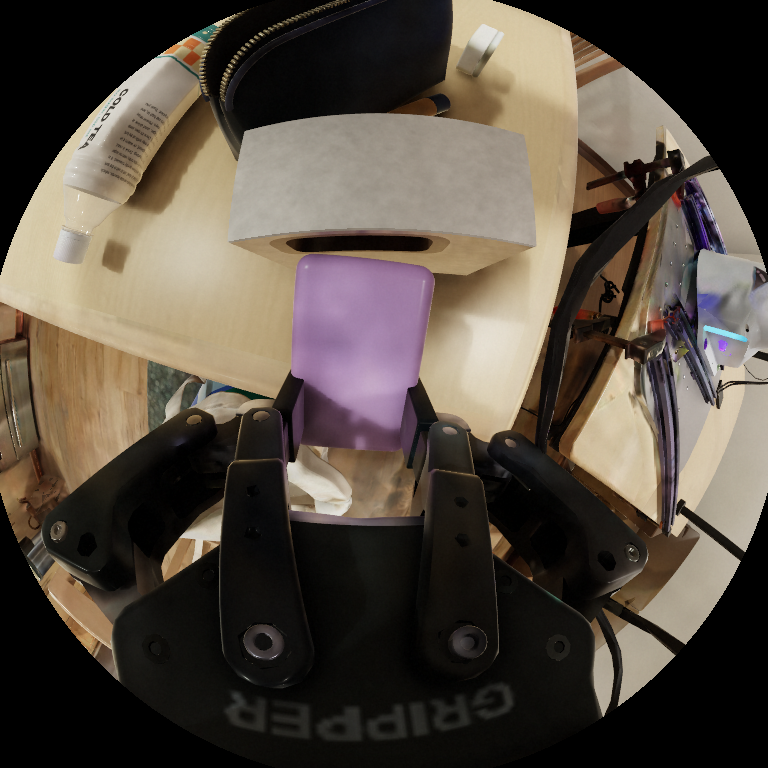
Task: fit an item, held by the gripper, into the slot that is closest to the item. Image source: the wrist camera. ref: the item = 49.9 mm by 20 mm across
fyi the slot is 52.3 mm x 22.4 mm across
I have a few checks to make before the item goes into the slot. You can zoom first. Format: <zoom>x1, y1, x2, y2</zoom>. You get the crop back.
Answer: <zoom>220, 200, 550, 530</zoom>
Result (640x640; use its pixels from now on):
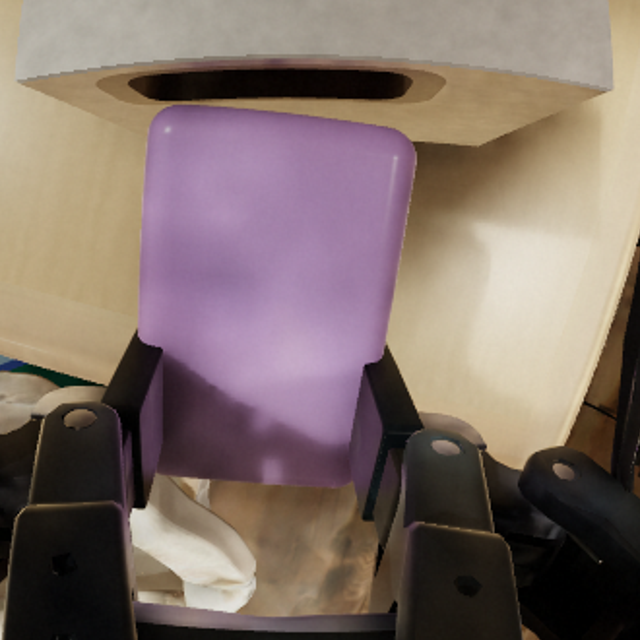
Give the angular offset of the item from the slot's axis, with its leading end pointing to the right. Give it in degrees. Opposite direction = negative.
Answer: 6
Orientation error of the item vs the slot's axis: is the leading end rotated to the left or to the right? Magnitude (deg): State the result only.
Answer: Right, 6°
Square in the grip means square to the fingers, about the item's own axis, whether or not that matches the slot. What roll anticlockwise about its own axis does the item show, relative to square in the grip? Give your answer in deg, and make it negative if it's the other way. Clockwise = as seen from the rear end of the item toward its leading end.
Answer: 0
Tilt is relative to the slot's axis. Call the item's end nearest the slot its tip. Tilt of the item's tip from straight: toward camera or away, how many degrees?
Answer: Toward, 8°
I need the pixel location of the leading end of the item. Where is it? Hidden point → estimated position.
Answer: (286, 113)
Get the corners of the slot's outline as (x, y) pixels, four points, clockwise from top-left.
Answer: (117, 78), (419, 73), (399, 101), (153, 103)
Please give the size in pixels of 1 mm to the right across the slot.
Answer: 5.3
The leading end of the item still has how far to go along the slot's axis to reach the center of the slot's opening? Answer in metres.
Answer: 0.0058 m
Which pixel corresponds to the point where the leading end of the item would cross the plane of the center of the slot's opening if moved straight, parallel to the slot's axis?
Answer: (286, 85)
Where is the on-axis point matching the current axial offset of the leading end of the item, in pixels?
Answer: (269, 113)
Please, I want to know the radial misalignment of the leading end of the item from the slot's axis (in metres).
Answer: 0.0032 m
